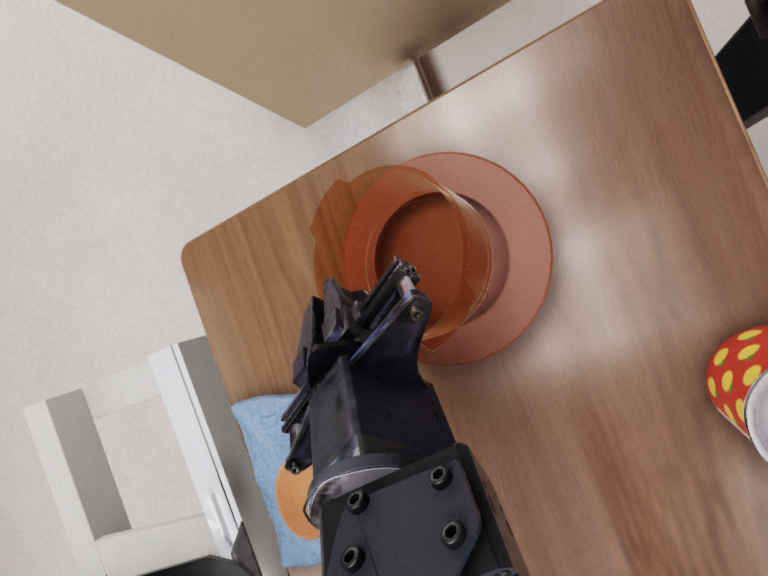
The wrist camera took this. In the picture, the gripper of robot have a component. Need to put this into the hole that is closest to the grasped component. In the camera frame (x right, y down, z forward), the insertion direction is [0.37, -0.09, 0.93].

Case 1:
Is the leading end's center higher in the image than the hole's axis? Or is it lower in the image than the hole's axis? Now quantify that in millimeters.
0.2 mm lower
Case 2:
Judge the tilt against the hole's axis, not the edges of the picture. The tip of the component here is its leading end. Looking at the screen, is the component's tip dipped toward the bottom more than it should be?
Yes
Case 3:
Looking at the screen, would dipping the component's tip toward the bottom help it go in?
No
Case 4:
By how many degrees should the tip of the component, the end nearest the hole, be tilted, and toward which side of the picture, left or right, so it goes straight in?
13° to the left
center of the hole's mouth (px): (437, 261)
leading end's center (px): (422, 263)
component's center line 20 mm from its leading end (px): (403, 260)
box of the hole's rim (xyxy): [375, 192, 509, 328]
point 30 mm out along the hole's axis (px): (424, 262)
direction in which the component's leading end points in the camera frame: [0.56, 0.01, 0.83]
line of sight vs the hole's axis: 14°
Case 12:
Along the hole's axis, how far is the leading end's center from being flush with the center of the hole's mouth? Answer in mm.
Hard to tell from nearly end-on: about 26 to 52 mm. A side view would settle it.
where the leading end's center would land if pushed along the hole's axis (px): (437, 261)
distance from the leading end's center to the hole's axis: 0.5 mm
